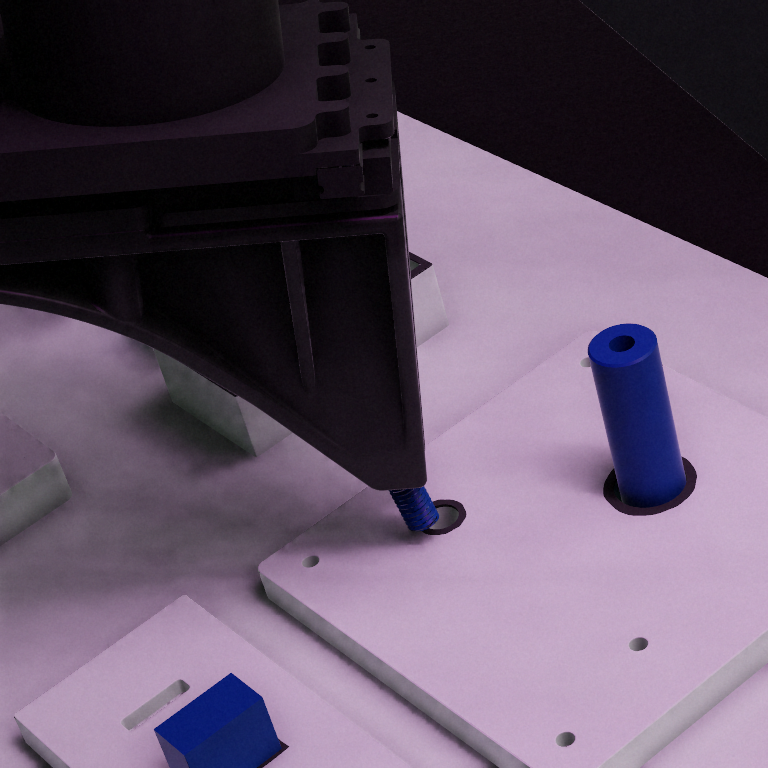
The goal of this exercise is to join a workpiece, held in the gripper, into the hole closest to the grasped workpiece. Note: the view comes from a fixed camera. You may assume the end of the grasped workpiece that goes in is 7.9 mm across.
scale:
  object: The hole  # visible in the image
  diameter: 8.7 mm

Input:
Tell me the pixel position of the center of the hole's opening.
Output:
(440, 516)

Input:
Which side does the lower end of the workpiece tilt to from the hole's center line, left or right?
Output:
Right

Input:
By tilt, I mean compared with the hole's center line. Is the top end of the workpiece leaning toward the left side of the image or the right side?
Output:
Left side

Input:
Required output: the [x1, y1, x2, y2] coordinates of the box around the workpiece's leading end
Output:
[408, 511, 439, 532]

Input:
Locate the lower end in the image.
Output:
(424, 522)

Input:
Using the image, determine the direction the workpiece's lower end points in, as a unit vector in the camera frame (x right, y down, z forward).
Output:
[0.41, 0.80, 0.44]

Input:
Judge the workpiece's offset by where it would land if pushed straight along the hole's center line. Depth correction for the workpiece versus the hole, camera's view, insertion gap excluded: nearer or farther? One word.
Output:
farther

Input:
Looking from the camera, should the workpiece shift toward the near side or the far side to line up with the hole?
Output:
Far side

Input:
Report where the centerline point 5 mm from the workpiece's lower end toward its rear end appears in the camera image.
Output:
(415, 505)

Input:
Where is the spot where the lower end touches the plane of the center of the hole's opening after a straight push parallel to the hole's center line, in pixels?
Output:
(427, 534)

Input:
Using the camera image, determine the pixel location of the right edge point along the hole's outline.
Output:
(458, 511)

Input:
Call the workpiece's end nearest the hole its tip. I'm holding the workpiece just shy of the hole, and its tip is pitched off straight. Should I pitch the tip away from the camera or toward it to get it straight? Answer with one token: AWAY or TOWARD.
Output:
AWAY

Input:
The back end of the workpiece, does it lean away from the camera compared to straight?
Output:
Yes

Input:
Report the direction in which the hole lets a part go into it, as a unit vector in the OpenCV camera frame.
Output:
[0.23, 0.77, 0.59]
